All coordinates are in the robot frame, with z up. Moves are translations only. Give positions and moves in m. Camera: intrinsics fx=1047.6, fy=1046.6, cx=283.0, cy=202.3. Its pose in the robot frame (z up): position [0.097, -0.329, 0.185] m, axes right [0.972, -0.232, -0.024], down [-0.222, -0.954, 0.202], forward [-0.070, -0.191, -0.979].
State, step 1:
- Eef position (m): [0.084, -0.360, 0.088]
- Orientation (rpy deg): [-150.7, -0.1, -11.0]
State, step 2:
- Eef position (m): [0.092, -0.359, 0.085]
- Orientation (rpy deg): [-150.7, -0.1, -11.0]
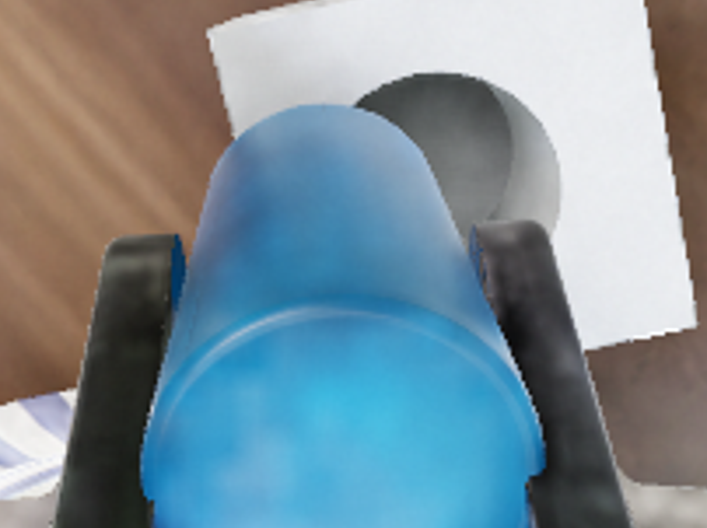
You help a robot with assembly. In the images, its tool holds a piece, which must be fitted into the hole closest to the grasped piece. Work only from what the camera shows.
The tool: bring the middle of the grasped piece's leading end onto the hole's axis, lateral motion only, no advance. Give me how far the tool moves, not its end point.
[0.015, -0.002, 0.000]
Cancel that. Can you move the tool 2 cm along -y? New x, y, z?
[0.092, -0.379, 0.085]
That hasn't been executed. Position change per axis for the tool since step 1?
[0.008, 0.001, -0.003]
